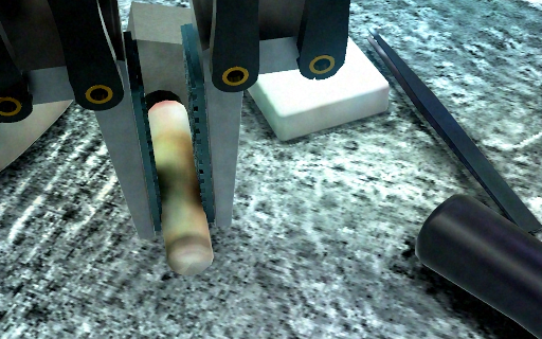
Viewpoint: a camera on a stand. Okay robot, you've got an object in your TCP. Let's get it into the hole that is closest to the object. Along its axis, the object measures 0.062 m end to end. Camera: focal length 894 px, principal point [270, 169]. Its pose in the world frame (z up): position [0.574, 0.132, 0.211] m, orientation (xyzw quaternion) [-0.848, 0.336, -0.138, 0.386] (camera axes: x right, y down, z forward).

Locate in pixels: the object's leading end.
[166, 112]

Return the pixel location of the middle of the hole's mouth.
[161, 107]

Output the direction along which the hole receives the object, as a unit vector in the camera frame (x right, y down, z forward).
[-0.18, -0.65, 0.74]

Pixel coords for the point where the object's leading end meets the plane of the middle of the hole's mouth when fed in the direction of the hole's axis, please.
[165, 105]

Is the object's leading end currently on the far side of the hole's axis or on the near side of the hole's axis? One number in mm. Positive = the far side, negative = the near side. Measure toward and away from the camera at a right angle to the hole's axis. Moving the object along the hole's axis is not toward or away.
-1

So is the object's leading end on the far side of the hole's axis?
no

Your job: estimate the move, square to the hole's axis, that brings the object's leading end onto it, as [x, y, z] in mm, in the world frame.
[-1.4, 0.9, -0.8]

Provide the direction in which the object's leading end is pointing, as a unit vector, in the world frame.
[0.53, 0.85, 0.08]

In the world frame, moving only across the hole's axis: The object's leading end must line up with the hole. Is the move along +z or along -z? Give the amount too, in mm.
-z, 1 mm

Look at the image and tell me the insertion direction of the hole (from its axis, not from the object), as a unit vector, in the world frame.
[0.53, 0.85, 0.00]

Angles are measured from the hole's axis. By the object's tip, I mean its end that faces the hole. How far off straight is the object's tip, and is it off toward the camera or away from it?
4.7°, toward the camera

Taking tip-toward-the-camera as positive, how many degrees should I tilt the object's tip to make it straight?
-4.7 degrees

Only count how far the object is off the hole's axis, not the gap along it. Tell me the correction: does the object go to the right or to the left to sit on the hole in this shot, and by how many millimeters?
To the left, 2 millimeters

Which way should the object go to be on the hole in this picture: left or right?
left

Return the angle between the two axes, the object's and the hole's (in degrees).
4.7 deg
